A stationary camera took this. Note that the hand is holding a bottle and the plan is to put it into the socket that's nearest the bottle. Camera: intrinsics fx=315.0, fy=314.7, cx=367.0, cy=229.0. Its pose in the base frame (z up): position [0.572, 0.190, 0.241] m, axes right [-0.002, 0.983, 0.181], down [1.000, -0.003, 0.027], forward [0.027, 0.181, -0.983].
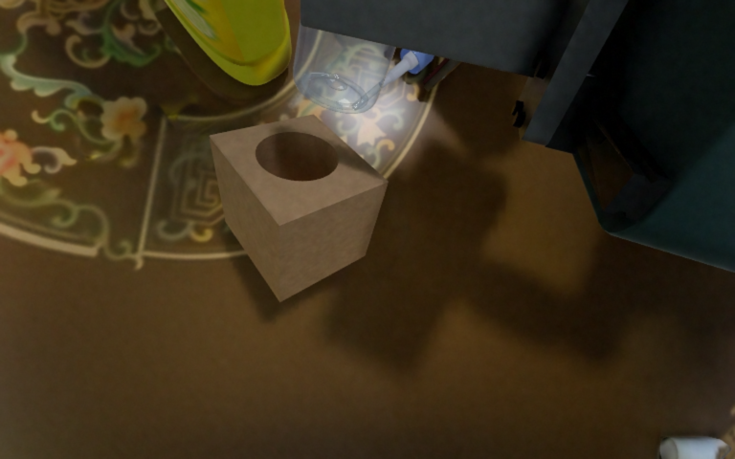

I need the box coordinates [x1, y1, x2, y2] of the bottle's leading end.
[293, 72, 372, 115]

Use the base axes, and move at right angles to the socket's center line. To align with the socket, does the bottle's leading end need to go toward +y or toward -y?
-y

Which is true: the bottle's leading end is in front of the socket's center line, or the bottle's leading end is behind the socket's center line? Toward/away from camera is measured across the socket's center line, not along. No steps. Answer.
behind

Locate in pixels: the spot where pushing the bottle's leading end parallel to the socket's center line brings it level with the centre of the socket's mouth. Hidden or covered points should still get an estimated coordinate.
(327,147)

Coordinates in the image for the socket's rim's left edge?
(255,149)

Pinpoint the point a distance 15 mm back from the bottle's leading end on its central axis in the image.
(344,55)

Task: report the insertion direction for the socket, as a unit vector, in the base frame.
[0.68, -0.06, -0.73]

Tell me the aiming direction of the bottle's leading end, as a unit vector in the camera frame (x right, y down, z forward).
[-0.31, 0.65, 0.70]

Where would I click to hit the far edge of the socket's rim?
(301,132)

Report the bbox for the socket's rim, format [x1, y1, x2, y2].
[255, 132, 338, 181]

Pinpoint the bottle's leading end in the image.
(334,92)

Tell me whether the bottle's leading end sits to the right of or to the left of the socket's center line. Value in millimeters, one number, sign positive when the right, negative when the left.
13

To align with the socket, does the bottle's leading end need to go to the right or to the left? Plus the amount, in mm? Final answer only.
13 mm left

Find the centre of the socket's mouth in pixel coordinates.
(298,154)

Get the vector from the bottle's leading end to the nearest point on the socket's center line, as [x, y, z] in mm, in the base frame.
[5.3, -13.4, 6.1]

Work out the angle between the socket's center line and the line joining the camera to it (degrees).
54

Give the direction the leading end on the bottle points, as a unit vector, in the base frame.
[0.67, -0.18, -0.72]
